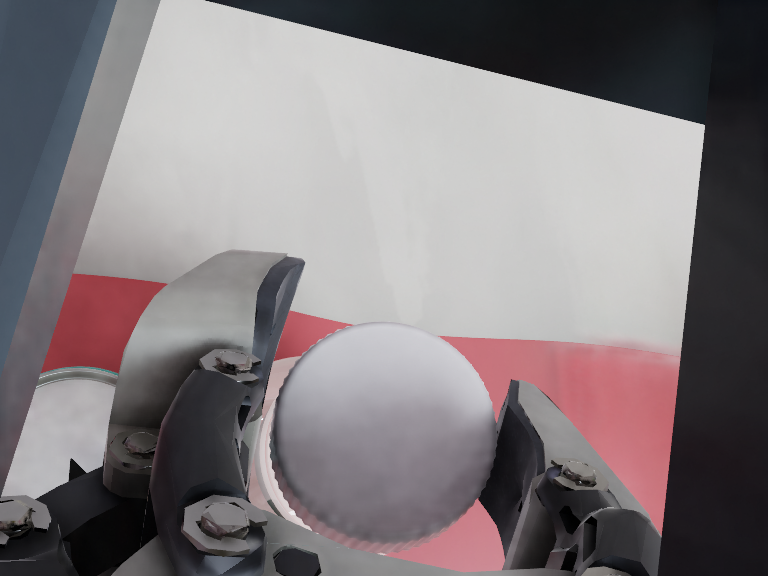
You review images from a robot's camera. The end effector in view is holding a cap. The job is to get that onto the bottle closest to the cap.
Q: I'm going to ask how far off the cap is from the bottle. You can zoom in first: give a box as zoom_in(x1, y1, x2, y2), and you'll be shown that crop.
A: zoom_in(210, 240, 540, 570)
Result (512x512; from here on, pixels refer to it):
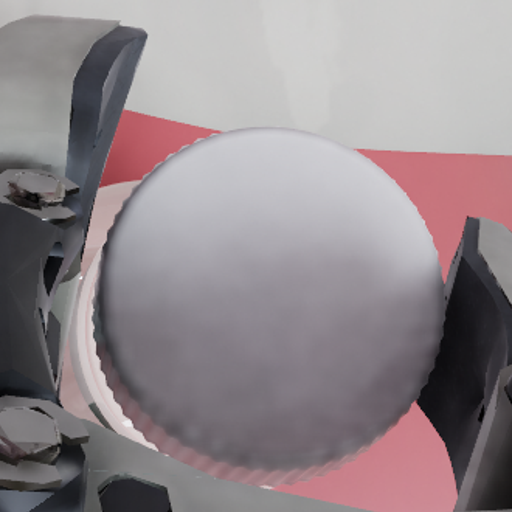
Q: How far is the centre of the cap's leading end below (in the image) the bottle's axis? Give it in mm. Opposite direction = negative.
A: 0
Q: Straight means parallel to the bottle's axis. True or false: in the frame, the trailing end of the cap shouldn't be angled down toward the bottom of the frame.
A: False
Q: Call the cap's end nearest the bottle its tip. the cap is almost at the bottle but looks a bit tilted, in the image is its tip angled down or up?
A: its tip is angled down.
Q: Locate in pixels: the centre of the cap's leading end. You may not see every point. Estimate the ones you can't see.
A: x=261, y=313
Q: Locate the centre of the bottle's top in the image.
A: x=231, y=324
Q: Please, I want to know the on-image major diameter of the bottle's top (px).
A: 294 px
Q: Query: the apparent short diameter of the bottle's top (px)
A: 282 px
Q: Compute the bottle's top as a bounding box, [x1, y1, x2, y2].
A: [86, 180, 370, 473]
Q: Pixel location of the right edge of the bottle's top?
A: x=372, y=325
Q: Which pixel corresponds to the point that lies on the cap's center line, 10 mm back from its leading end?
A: x=272, y=293
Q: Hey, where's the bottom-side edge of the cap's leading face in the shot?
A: x=264, y=488
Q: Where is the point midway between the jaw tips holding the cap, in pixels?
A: x=276, y=209
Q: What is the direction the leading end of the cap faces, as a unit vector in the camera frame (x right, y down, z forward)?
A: [-0.13, 0.39, 0.91]
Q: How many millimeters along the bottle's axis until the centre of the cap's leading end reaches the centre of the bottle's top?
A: Can't tell exactly when looking along the axis: about 15 to 35 mm. A side view would settle it.
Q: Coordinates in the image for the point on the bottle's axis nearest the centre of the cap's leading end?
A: x=267, y=314
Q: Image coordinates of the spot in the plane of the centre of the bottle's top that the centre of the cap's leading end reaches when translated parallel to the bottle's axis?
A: x=225, y=323
